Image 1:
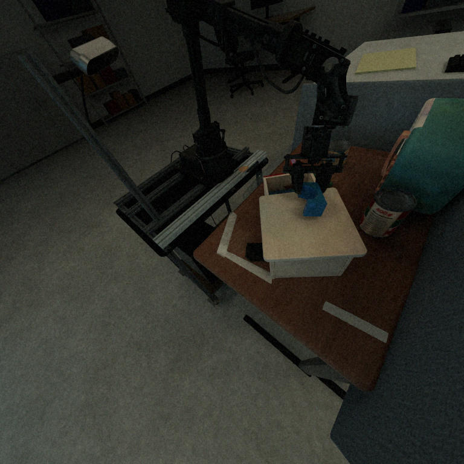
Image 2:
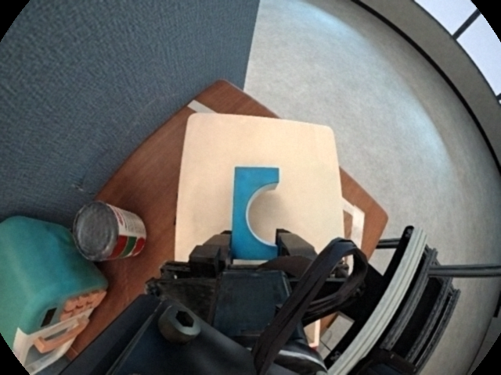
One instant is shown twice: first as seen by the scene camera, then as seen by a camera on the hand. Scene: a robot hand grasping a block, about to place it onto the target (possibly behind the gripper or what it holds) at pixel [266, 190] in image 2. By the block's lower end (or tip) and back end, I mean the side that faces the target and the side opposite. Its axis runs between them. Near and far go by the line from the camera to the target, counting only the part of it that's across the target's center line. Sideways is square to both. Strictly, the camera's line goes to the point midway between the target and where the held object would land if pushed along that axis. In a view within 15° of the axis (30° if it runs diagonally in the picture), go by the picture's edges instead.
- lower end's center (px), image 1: [308, 205]
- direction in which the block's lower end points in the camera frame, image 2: [0.03, 0.19, 0.98]
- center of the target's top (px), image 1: [303, 219]
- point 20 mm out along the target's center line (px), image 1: [305, 211]

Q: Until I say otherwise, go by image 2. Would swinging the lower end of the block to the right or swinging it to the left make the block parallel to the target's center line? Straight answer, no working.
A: left

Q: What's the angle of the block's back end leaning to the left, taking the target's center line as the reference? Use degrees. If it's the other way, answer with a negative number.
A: +10

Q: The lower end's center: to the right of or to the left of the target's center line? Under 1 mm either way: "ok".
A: left

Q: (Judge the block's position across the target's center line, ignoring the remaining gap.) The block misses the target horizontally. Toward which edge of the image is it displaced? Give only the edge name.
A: left

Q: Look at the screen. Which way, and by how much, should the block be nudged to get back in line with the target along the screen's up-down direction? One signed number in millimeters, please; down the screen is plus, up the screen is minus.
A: -22 mm

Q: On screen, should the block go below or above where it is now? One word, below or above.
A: above

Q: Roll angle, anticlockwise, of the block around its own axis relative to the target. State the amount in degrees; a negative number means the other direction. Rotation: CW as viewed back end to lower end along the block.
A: -1
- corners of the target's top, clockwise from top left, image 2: [189, 111], [333, 126], [345, 273], [172, 277]
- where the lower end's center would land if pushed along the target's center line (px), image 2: [253, 216]
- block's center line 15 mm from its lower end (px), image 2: [255, 214]
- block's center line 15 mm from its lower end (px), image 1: [311, 198]

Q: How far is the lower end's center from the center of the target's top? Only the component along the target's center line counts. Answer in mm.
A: Can't tell exactly from this far: roughly 7 to 25 mm. A closer look would help.
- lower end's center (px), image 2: [256, 215]
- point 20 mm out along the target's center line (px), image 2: [272, 184]
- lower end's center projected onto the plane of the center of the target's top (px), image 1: [307, 209]

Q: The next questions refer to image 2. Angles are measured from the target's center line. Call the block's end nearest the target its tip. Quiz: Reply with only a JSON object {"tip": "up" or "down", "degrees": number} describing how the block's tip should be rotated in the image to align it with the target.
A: {"tip": "down", "degrees": 4}
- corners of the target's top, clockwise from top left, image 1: [258, 195], [336, 186], [369, 253], [263, 259]

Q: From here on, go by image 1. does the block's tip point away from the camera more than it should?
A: no

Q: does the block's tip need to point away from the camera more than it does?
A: yes
